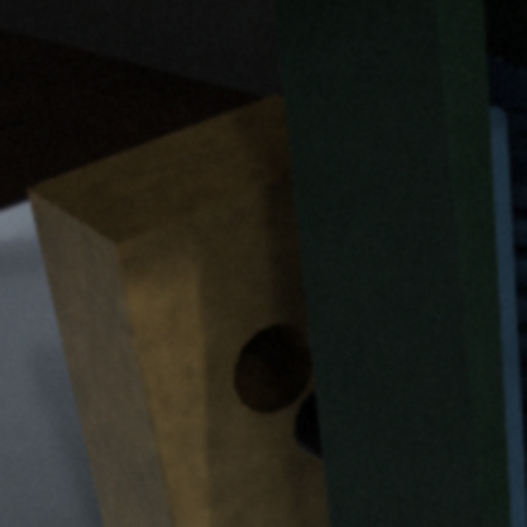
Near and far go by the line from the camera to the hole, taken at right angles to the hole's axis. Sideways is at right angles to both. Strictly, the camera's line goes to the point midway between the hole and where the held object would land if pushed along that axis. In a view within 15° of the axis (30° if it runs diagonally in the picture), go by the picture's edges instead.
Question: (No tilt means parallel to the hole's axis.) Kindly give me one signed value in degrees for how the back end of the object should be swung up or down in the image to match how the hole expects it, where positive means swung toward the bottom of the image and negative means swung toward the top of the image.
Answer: +5°

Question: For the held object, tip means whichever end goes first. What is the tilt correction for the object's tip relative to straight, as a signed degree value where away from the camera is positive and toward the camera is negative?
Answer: +7°

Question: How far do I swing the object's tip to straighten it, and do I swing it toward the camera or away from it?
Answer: 7°, away from the camera

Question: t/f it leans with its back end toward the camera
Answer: false

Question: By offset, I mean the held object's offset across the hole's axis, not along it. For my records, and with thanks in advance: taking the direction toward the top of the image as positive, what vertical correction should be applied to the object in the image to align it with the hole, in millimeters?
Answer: +2.0 mm

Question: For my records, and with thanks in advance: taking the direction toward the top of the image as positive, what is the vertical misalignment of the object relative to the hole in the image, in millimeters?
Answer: -2.0 mm

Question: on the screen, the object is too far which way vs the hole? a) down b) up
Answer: a

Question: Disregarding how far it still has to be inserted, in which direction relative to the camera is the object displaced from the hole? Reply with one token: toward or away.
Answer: away
